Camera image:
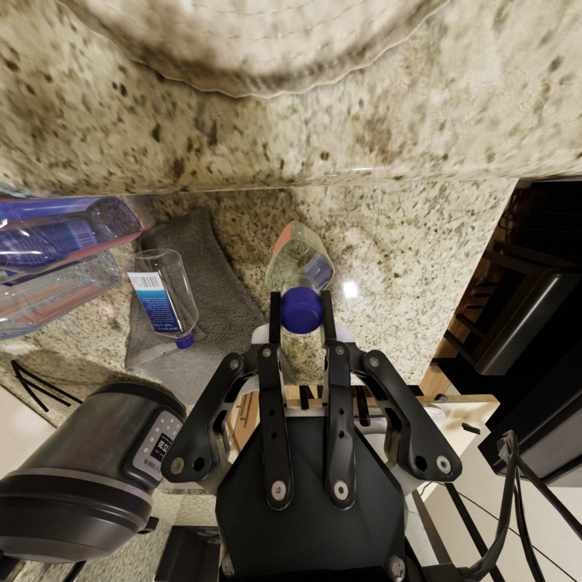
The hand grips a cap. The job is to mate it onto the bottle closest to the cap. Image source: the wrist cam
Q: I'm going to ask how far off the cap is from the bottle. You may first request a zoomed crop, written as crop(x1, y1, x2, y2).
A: crop(230, 250, 330, 350)
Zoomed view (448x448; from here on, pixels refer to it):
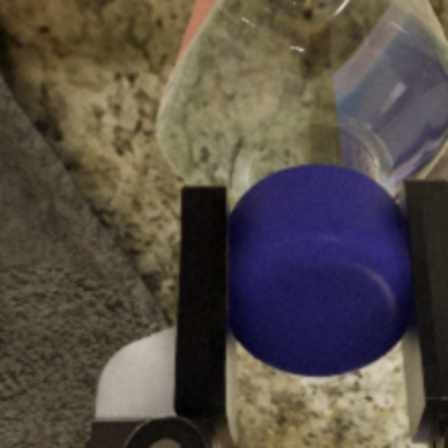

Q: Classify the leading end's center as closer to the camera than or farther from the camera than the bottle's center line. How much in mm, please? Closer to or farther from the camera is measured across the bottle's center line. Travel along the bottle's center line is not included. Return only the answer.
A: 0 mm

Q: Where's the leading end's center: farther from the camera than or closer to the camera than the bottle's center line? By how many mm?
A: 0 mm

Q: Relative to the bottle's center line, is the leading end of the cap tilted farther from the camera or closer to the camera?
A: Closer

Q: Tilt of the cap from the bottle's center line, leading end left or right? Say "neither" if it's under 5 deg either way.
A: neither

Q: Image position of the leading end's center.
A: (315, 240)

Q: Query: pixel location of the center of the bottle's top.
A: (315, 224)

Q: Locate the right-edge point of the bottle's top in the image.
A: (387, 221)

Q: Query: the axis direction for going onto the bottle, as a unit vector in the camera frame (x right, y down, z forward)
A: [0.02, -0.49, 0.87]

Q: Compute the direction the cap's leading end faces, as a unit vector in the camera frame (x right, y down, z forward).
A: [0.01, -0.53, 0.85]

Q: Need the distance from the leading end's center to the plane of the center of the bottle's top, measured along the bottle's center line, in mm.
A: 5 mm

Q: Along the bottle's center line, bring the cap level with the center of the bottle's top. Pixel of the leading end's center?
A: (314, 223)

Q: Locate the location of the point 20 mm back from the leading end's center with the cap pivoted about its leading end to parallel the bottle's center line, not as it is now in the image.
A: (319, 311)

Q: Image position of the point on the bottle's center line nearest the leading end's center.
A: (316, 241)
